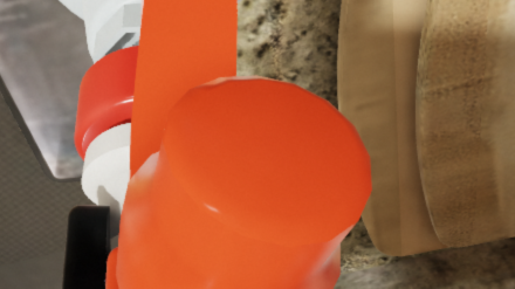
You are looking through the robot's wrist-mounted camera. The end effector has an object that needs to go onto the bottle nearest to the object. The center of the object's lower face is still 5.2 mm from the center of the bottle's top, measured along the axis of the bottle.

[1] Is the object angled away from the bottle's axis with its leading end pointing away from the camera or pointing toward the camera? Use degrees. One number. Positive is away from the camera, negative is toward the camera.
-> -12

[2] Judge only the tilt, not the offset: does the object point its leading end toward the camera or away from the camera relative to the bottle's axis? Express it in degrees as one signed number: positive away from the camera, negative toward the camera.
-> -12

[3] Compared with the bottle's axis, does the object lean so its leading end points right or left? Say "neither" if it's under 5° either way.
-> neither

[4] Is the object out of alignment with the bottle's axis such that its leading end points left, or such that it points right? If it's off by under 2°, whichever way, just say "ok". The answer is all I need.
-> ok

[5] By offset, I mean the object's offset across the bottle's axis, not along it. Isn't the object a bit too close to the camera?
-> No

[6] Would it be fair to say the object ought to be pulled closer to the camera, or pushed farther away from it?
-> pulled
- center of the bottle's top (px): [151, 73]
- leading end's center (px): [152, 96]
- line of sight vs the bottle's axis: 34°
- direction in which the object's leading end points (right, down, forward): [-0.06, -0.73, 0.69]
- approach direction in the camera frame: [-0.07, -0.57, 0.82]
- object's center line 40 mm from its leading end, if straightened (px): [153, 230]
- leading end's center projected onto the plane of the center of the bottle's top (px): [152, 83]
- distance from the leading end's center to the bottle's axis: 2.8 mm
